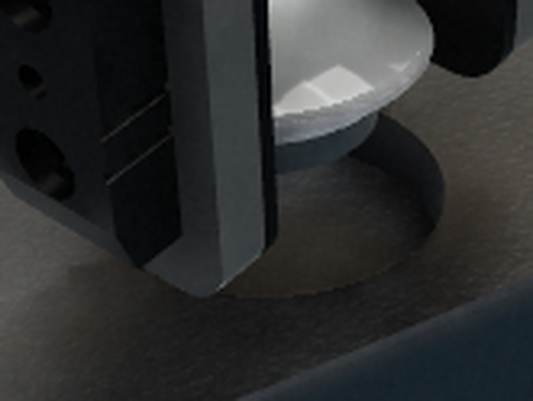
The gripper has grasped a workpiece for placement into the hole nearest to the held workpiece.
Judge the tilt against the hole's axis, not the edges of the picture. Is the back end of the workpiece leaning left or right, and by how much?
Left, 4°

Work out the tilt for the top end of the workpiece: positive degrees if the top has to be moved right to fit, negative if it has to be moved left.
+4°

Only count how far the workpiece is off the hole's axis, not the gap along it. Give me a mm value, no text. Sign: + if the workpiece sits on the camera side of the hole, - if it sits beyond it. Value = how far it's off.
2.6

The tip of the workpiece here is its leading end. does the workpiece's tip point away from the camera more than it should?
no
